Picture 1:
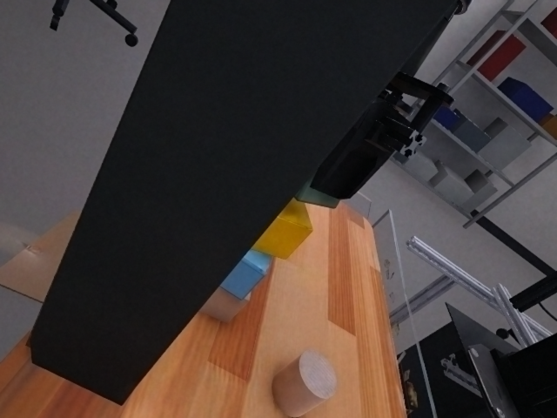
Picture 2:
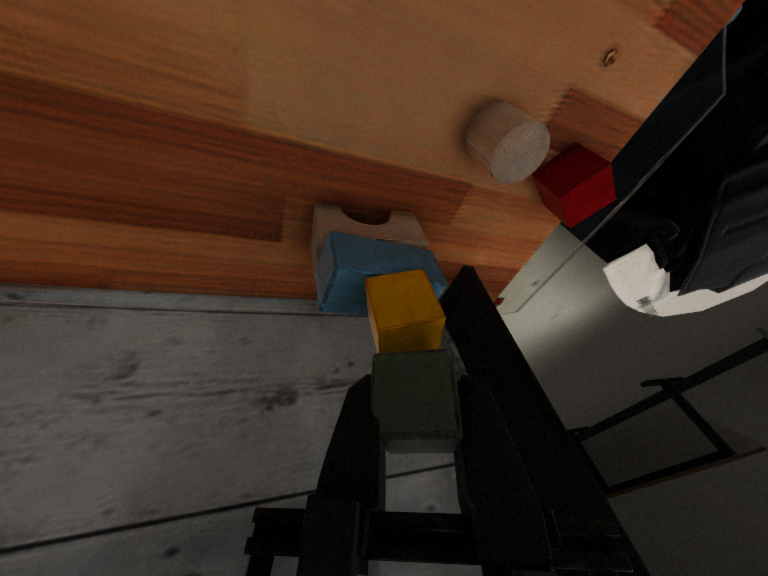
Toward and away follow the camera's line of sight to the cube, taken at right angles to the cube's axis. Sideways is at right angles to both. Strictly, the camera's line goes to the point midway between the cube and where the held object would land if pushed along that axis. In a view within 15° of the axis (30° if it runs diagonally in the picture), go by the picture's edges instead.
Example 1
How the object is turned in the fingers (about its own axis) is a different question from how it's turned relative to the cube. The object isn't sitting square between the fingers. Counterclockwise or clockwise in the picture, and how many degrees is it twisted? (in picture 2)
Counterclockwise, 8°

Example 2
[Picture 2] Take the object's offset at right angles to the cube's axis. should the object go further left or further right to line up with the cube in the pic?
further right

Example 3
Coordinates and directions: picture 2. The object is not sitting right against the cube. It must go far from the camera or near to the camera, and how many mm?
Far from the camera, by 2 mm.

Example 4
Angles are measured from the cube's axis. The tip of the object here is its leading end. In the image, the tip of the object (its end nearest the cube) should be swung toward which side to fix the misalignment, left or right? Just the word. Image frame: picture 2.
left

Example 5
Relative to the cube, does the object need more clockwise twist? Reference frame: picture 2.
Yes.

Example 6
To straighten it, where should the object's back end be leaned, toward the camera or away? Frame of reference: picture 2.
It should be leaned toward the camera.
